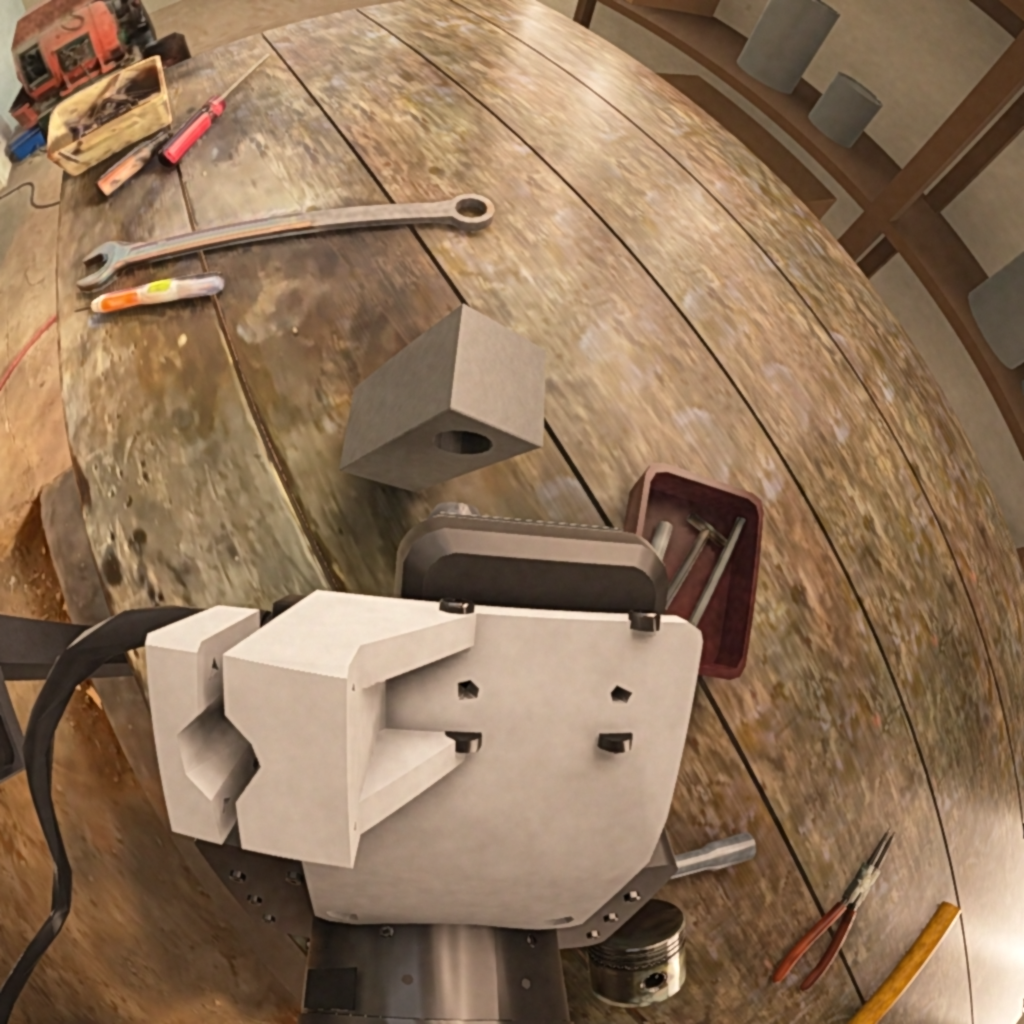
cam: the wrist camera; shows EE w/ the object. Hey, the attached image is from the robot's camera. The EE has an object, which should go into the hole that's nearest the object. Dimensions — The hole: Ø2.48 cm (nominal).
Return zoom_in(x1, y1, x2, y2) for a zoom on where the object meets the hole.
zoom_in(400, 380, 550, 530)
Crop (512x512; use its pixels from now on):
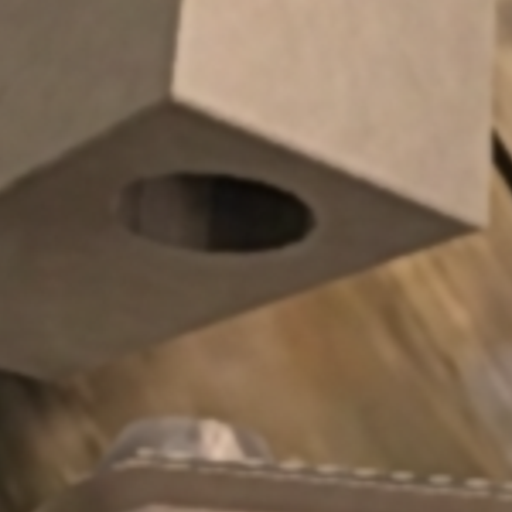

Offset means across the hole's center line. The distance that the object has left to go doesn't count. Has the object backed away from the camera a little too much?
No

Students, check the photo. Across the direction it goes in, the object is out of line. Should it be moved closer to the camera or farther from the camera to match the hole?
Farther

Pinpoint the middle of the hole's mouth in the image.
x=213, y=215

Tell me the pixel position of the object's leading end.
x=196, y=429

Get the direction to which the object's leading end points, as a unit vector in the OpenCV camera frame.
[0.08, -0.96, 0.26]

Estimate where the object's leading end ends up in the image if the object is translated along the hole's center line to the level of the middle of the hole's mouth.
x=217, y=194
